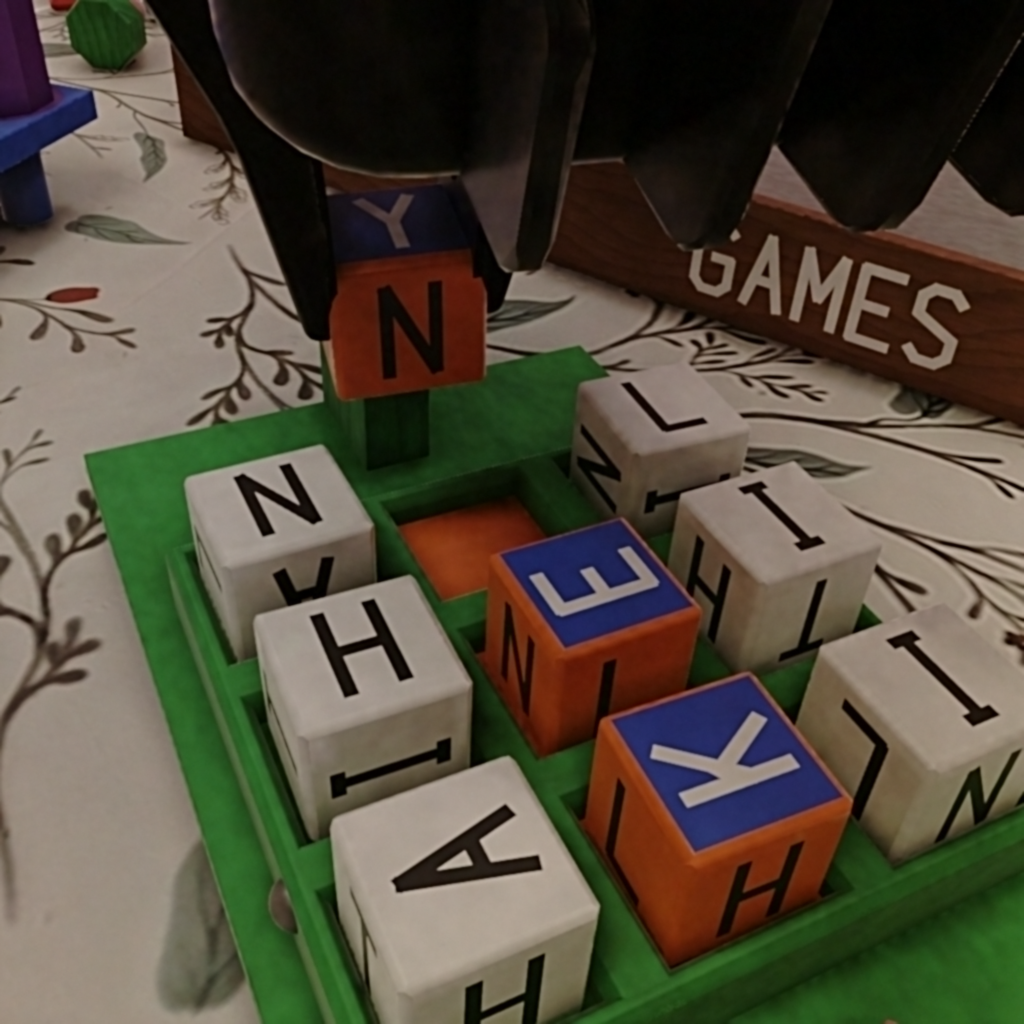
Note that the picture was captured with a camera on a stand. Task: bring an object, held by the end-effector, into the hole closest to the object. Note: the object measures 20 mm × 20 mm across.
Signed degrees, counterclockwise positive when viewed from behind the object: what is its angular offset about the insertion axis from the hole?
-10
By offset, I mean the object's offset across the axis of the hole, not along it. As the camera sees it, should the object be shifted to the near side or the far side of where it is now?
the near side
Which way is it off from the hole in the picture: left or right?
Left
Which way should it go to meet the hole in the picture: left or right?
Right
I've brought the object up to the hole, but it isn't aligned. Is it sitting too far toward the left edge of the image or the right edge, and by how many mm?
The left edge, 12 mm
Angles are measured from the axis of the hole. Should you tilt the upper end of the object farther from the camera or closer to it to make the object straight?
farther
